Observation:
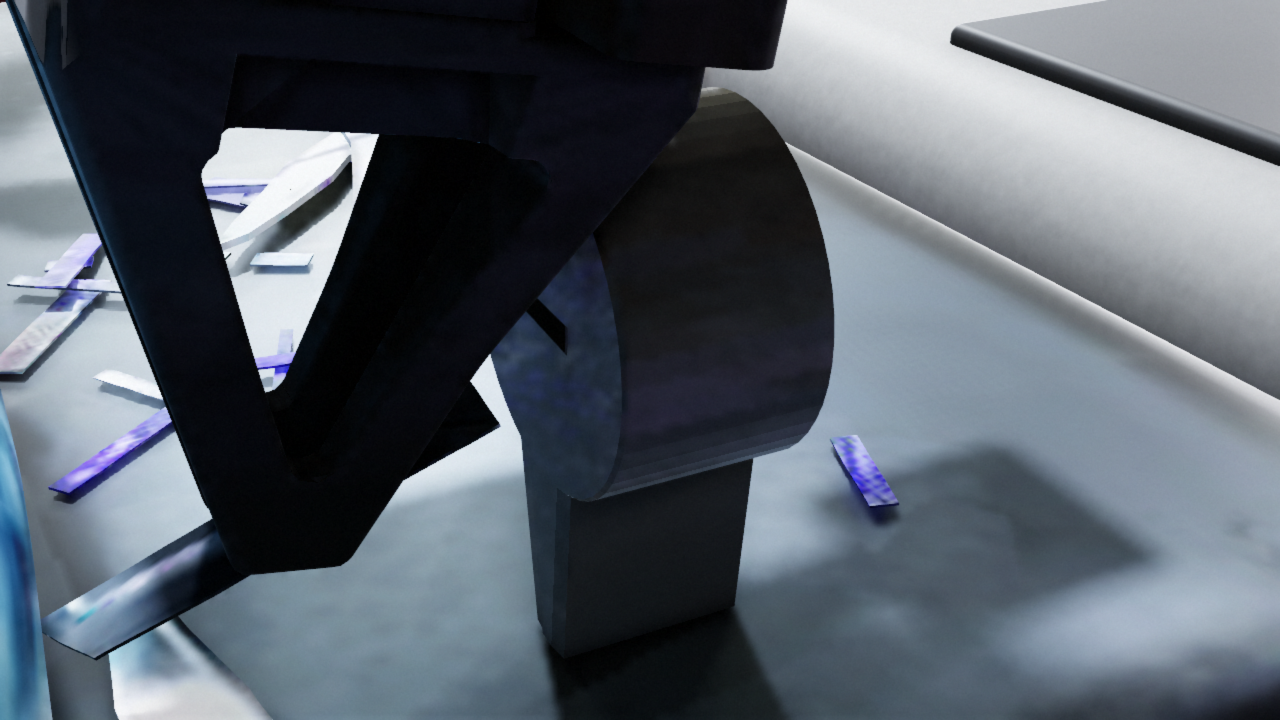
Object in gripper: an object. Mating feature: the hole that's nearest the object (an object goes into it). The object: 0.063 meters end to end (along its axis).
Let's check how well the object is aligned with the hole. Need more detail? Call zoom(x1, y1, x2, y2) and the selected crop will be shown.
zoom(0, 20, 700, 720)
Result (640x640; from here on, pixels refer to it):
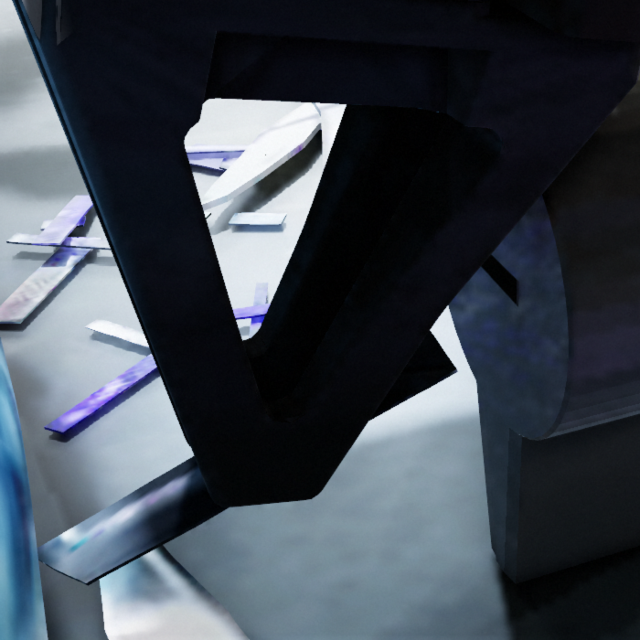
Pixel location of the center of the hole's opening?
(493, 267)
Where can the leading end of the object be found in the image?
(441, 345)
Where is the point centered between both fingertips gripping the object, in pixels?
(251, 472)
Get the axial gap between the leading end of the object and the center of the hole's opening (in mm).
8.7 mm
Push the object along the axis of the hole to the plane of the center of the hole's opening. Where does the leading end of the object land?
(497, 332)
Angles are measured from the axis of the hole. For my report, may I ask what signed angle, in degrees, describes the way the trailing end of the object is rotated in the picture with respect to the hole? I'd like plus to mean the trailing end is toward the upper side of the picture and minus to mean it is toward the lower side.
-17°
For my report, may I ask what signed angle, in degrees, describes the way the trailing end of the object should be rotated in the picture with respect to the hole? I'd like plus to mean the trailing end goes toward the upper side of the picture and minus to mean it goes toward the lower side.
+17°
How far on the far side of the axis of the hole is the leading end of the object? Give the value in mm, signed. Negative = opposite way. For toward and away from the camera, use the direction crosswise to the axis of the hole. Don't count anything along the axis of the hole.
4.4
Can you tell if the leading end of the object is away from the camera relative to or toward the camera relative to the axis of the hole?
Away
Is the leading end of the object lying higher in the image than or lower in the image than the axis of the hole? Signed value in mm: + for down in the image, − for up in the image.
9.3
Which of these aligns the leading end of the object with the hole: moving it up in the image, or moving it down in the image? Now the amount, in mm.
Up, 9.3 mm
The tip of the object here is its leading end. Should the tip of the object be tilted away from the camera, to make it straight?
Yes
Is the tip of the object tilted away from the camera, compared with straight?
No
